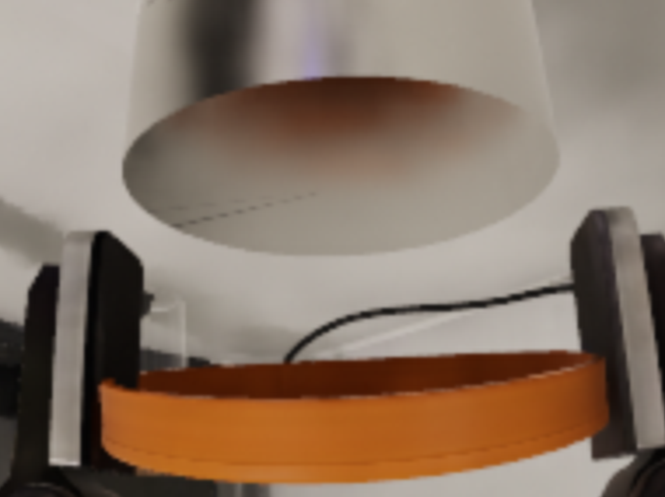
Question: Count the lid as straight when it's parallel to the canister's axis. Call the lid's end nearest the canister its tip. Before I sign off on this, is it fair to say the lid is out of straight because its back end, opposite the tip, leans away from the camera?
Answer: Yes
